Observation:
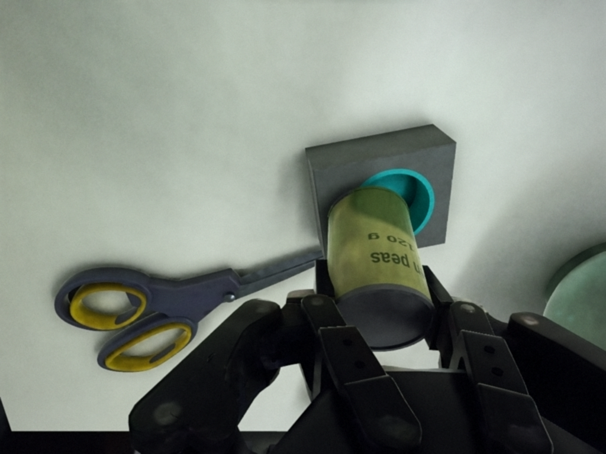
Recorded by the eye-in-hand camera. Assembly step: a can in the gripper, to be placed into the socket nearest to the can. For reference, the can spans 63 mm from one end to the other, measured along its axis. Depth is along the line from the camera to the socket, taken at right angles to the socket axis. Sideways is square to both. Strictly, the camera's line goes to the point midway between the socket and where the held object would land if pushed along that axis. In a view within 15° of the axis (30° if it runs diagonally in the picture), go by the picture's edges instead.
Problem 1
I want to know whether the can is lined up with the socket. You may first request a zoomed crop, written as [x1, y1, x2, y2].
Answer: [250, 140, 480, 370]
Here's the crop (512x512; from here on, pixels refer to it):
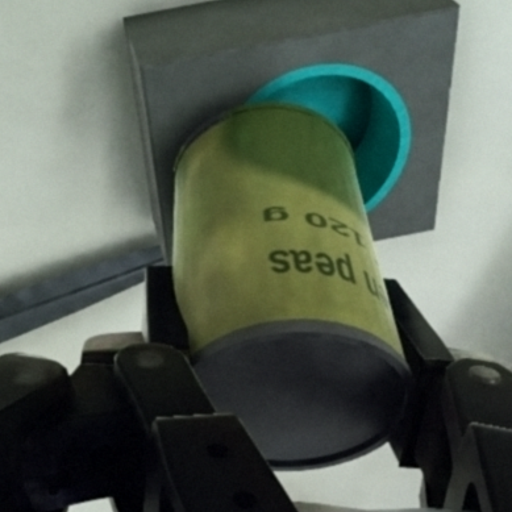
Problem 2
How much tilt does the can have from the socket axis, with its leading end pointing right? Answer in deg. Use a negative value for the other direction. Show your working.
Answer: Leading end at (262, 177)
50 mm back along its center line: (287, 351)
If it were straight, that would be at (337, 328)
The difference has a component of 56.0 px left
At about 5.42 px/mm, that's 56.0 / 5.42 = 10.3 mm
Its back end leans asin(10.3 / 50) = 12° that way, so its leading end points right
Answer: 12
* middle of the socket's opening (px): (313, 157)
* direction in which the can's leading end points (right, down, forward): [0.04, -0.67, 0.74]
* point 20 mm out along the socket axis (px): (342, 205)
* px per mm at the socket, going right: 4.3
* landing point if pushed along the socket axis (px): (256, 165)
